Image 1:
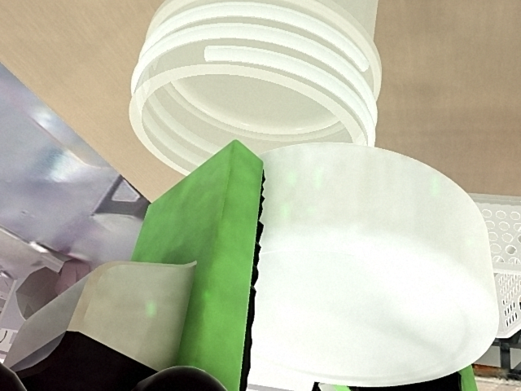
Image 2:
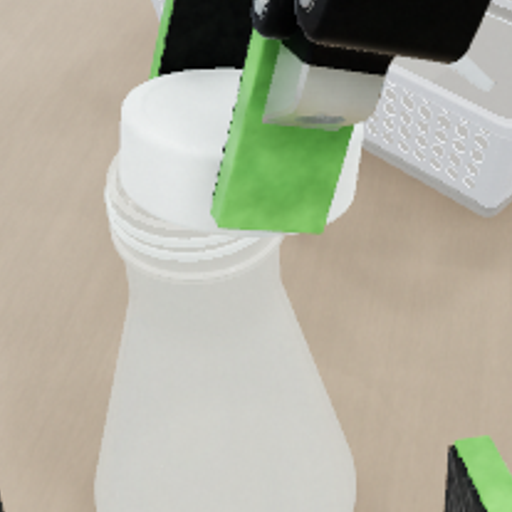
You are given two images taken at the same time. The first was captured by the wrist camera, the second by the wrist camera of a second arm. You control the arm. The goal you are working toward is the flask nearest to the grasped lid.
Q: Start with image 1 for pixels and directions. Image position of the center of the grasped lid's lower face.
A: (337, 241)

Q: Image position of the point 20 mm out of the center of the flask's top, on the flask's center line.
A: (224, 240)

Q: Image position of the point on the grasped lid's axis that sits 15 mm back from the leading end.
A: (330, 309)

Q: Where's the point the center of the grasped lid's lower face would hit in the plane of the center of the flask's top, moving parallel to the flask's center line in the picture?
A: (343, 186)

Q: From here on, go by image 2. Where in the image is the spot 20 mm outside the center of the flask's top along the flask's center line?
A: (188, 106)

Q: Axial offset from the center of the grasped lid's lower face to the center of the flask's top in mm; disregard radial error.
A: 12 mm

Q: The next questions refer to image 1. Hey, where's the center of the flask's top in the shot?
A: (246, 143)

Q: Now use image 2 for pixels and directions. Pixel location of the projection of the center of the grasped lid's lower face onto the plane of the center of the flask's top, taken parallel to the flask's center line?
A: (239, 220)

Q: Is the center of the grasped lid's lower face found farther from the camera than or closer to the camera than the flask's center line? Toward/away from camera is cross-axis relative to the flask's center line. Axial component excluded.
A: closer

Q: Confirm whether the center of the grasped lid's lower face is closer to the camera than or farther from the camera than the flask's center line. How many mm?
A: closer, 21 mm

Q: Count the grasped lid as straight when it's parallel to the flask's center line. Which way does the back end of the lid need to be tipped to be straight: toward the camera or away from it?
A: The back end needs to be tipped toward the camera.

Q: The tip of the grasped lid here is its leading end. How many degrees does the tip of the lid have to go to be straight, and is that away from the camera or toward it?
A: 13°, away from the camera

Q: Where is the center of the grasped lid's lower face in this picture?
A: (237, 180)

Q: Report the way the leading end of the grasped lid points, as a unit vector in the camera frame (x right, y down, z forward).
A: [-0.06, 0.88, 0.47]

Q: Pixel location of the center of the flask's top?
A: (194, 169)
